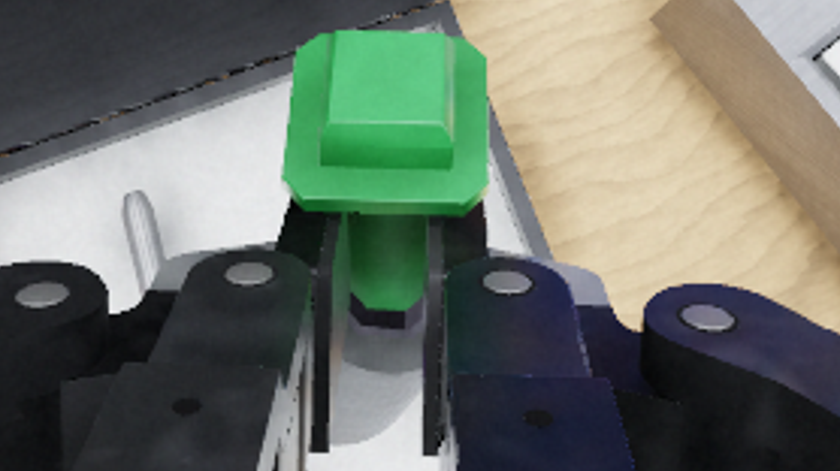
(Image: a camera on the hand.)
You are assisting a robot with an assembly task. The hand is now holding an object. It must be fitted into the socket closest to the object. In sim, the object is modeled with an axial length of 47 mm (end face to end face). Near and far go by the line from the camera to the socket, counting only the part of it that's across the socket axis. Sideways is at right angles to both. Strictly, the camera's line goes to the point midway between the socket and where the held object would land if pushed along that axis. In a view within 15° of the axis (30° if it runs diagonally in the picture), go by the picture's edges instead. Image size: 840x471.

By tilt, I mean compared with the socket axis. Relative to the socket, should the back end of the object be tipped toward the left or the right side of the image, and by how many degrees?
Toward the right side, 13.3 degrees

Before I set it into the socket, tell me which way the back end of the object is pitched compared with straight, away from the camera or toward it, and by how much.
Away from the camera by 1.6°

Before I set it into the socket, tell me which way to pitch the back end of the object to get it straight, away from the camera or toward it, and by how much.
Toward the camera by 1.6°

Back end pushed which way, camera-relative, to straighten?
Toward the camera.
